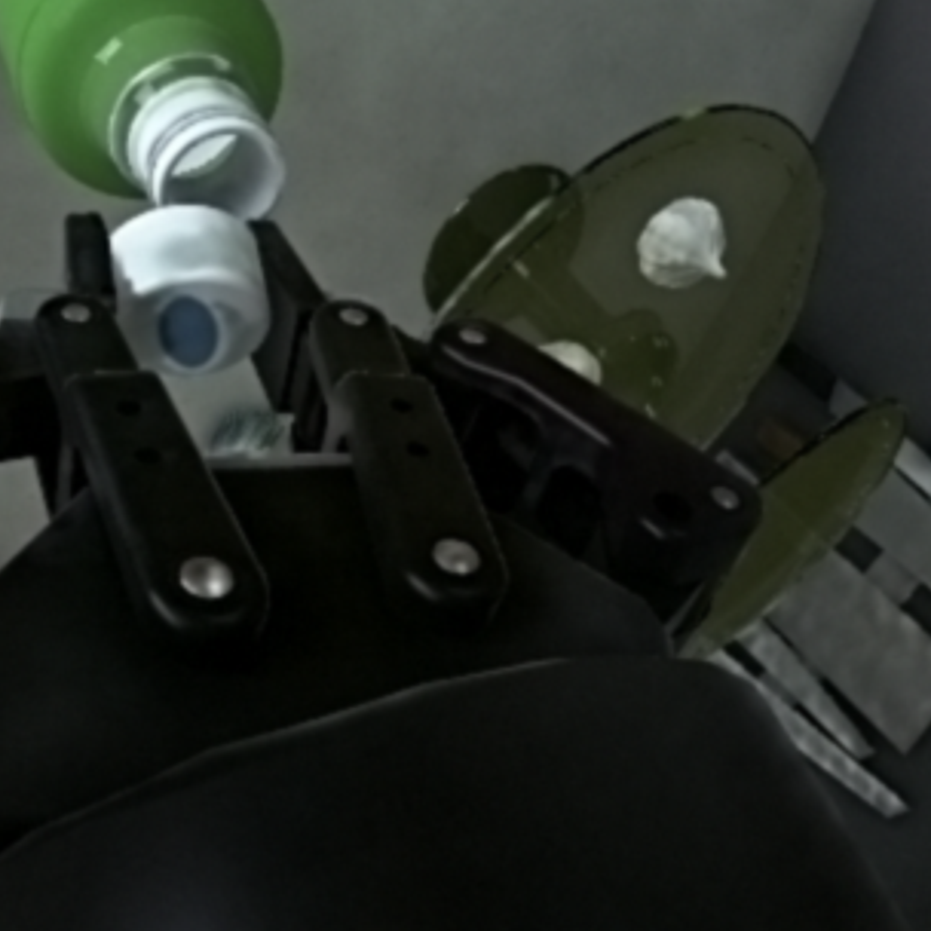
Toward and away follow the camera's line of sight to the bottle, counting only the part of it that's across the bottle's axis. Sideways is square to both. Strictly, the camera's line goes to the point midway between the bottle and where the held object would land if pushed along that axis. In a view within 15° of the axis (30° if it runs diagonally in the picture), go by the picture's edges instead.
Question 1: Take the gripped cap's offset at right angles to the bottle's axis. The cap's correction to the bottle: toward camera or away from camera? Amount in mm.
Toward camera, 5 mm.
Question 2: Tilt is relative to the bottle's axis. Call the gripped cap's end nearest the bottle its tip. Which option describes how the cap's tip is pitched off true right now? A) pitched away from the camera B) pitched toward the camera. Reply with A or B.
B
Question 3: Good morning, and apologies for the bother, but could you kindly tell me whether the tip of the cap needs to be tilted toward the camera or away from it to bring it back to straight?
Away
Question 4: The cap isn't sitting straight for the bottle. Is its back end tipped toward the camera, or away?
Away
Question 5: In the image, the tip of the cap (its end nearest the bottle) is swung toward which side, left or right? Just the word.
right
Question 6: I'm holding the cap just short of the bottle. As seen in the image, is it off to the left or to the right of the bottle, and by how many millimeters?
To the left, 14 mm
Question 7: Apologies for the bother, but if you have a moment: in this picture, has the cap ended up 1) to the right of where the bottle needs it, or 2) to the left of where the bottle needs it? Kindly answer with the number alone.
2
